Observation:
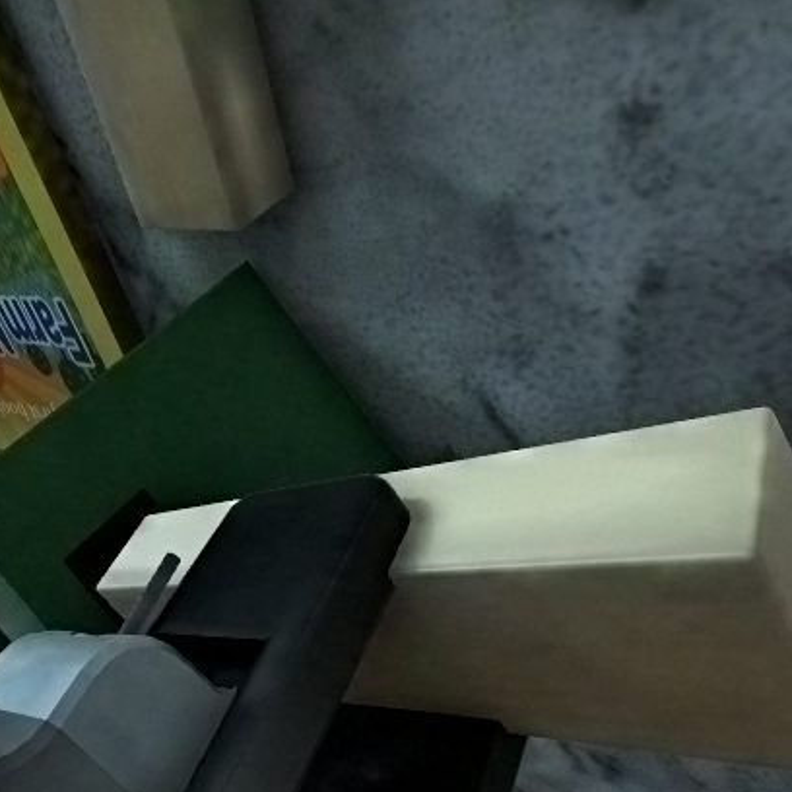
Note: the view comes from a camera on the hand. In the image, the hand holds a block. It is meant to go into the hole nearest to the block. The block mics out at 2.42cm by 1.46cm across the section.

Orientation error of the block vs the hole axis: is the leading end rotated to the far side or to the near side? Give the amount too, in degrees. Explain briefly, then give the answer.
If it were straight, the block would be seen about 23° from end-on
It's seen about 38° from end-on
Its tail end leans 38 - 23 = 15° to the far side, so its leading end points to the near side
=> 15 deg to the near side
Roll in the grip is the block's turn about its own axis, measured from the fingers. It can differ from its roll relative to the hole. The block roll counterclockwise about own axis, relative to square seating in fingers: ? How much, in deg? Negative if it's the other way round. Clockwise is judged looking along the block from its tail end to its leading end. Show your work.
Across its leading end, its midline runs from [146, 643] to [194, 567]
Square in the fingers, that would run from [146, 642] to [194, 568]
So it's rolled about 1° counterclockwise
=> 1
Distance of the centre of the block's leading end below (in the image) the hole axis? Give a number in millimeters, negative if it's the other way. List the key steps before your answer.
Leading end at [171, 604], hole at [158, 588]
Gap along the axis ≈ 8.8 mm
Pushed straight in, it lands at [150, 604]
Its miss has a component of 15.6 px toward the bottom of the picture
Scale that way ≈ 6.23 px/mm
Offset = 15.6 / 6.23 = 2.5 mm
=> 2.5
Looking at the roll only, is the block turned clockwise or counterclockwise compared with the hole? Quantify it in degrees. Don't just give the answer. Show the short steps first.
Across its leading end, its midline runs from [146, 643] to [194, 567]
Matched to the hole, that would run from [142, 638] to [197, 572]
So it's rolled about 8° counterclockwise
=> 8 deg counterclockwise
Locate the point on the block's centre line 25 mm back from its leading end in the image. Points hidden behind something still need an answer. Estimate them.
[295, 602]
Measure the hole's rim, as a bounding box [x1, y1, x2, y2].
[62, 487, 247, 693]
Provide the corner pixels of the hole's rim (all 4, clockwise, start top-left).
[62, 560], [144, 487], [247, 614], [174, 693]
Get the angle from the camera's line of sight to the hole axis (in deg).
22
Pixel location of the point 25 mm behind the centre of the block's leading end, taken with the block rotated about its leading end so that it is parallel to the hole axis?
[251, 602]
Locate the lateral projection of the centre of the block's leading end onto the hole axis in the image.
[180, 586]
